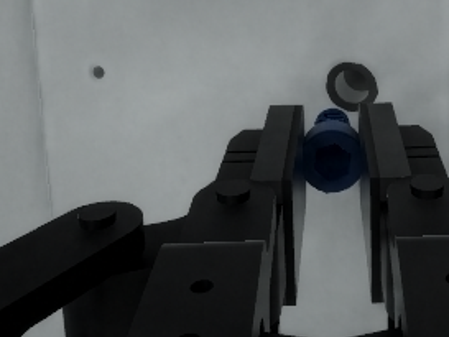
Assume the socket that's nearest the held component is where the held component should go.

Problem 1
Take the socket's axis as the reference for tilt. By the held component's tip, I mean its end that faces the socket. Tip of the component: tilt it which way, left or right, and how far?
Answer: 14° to the right
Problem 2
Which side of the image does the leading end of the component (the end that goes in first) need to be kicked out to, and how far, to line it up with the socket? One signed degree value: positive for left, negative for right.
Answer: -14°
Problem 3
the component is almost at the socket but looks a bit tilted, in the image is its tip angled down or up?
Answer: its tip is angled down.
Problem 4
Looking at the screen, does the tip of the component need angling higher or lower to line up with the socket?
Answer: Higher
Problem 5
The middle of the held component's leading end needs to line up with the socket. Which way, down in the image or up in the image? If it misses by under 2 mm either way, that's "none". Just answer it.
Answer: Up
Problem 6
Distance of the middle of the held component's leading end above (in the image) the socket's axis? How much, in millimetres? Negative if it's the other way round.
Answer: -5.6
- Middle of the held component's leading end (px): (332, 124)
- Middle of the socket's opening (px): (351, 87)
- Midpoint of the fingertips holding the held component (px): (332, 163)
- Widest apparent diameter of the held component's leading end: 36 px
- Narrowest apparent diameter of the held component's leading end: 34 px
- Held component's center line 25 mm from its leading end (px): (331, 157)
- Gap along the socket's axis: 11.4 mm
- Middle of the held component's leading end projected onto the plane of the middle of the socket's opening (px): (343, 108)
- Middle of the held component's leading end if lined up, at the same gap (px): (340, 102)
